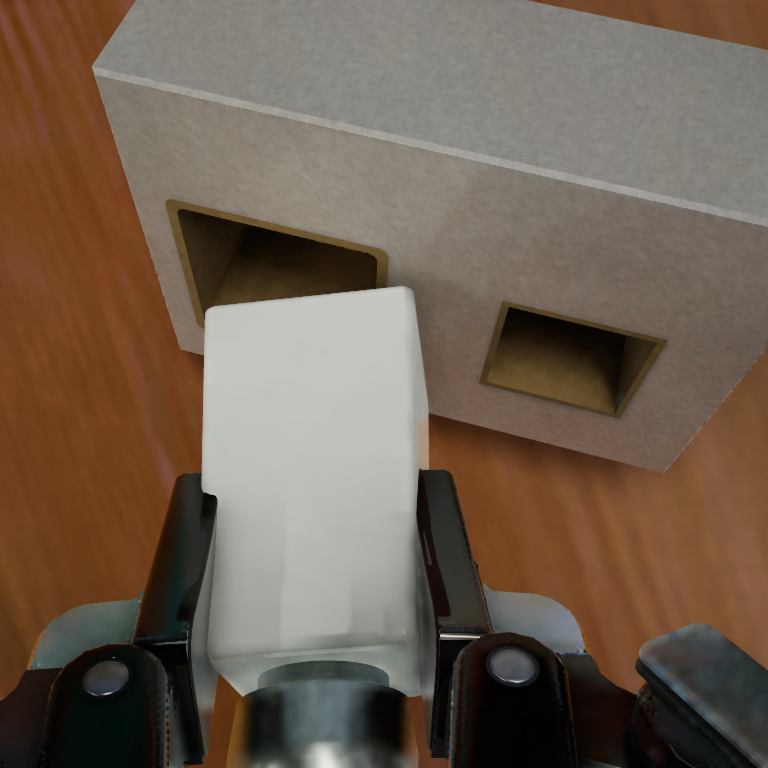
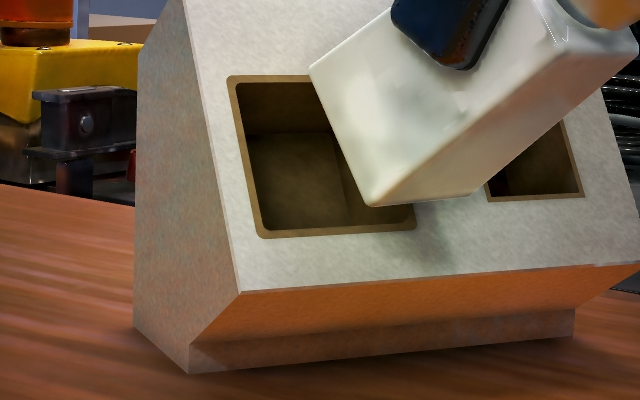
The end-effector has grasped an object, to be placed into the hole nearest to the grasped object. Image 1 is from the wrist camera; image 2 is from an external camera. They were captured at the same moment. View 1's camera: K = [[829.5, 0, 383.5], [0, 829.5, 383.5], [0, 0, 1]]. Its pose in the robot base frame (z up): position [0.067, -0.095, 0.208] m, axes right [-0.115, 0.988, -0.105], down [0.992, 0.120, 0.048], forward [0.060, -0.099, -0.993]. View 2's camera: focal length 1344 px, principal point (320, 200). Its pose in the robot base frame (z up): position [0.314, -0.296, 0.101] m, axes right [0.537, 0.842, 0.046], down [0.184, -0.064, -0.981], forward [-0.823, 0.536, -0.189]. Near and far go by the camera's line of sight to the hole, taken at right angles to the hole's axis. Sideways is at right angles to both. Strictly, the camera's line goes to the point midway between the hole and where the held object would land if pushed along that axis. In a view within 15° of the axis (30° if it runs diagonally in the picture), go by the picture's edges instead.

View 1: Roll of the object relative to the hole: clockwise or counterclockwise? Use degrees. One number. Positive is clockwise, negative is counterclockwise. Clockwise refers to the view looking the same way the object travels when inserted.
-10
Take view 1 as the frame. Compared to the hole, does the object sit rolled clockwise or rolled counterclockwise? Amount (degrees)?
10° counterclockwise
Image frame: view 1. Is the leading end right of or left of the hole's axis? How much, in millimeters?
12 mm right
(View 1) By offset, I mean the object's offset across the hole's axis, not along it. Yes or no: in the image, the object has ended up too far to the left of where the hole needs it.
No
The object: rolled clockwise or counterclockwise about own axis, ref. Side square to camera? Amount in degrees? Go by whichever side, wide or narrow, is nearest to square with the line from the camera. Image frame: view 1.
10° counterclockwise
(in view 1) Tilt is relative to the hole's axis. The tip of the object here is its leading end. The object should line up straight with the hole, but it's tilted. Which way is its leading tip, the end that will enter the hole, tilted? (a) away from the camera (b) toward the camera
a
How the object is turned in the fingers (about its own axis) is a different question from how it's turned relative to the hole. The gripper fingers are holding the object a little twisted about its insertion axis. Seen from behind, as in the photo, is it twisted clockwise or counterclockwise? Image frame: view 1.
Counterclockwise
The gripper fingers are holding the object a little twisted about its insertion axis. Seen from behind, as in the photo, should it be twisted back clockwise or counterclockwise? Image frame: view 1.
Clockwise
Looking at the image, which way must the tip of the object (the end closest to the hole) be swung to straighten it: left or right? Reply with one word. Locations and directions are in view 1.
right
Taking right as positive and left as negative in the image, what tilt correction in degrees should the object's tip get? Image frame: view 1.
15°
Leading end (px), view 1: (325, 356)
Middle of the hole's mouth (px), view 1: (282, 294)
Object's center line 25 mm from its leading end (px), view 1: (324, 477)
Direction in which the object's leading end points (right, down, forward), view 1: [-0.04, -0.82, 0.58]
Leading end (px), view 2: (388, 135)
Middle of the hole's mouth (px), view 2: (322, 153)
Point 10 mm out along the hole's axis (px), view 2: (339, 134)
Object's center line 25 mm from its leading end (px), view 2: (463, 76)
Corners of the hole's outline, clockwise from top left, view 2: (234, 82), (375, 81), (409, 222), (264, 231)
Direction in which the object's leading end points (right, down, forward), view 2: [-0.60, 0.47, 0.65]
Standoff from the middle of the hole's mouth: 10 mm
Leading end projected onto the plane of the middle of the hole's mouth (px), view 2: (369, 154)
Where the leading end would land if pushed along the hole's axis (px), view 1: (341, 311)
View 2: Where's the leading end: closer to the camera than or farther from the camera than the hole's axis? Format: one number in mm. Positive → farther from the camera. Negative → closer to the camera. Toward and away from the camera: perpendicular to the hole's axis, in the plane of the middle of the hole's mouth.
9
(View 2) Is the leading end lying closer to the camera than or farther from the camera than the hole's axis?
Farther
